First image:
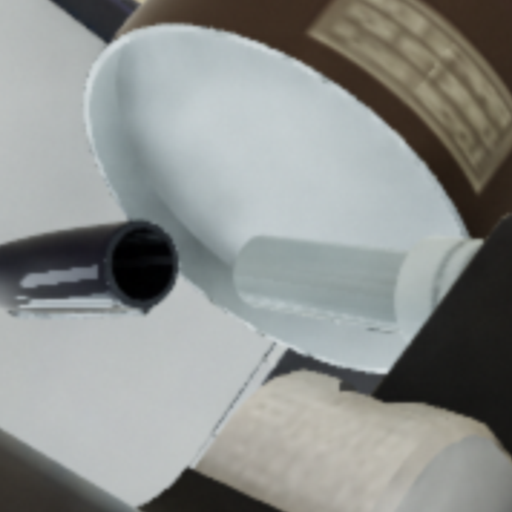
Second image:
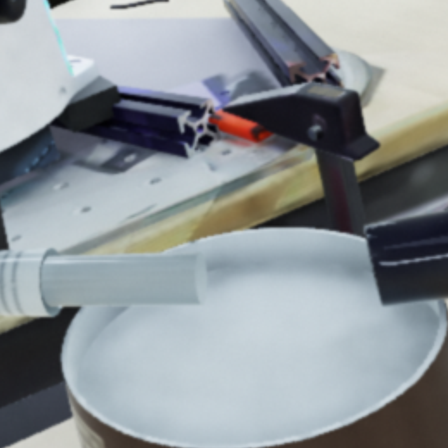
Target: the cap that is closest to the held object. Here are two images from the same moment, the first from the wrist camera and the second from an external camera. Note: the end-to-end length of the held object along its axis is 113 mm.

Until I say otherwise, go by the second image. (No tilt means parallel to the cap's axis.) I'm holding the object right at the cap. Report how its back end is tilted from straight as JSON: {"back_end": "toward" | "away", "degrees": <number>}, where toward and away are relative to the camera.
{"back_end": "away", "degrees": 3}
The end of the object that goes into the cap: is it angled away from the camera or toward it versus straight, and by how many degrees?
Toward the camera, 3°
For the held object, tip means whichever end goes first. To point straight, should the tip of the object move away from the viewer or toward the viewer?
away
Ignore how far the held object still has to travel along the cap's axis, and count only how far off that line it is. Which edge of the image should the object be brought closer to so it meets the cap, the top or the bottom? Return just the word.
bottom
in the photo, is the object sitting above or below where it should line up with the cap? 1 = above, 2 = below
1
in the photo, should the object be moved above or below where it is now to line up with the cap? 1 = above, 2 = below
2
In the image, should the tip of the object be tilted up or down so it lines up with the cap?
up
